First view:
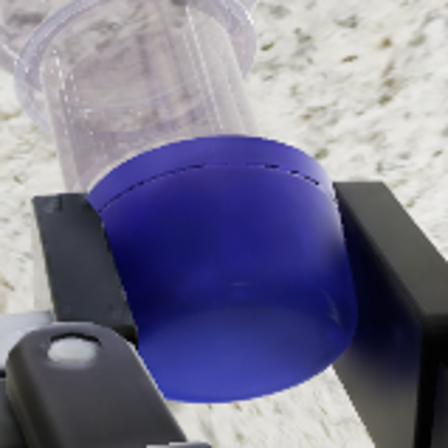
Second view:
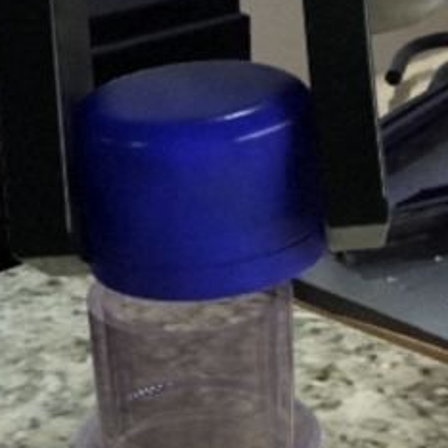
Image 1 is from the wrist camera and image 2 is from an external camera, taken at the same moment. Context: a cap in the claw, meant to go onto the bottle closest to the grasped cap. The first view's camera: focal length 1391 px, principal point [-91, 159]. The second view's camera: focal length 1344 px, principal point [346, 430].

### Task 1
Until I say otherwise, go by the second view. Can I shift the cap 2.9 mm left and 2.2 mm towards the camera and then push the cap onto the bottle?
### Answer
Not yet. Swing the cap's rear end 5° right, pivoting on its leading end. Then make that move, and push it straight on.
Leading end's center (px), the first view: [204, 209]
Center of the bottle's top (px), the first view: [170, 192]
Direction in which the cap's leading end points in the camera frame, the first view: [-0.02, -0.80, 0.60]
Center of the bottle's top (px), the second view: [190, 292]
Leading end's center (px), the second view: [211, 248]
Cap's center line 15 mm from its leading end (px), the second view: [194, 131]
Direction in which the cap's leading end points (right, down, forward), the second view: [0.08, 0.85, 0.52]
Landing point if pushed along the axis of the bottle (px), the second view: [213, 284]
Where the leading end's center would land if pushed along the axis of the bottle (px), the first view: [194, 178]
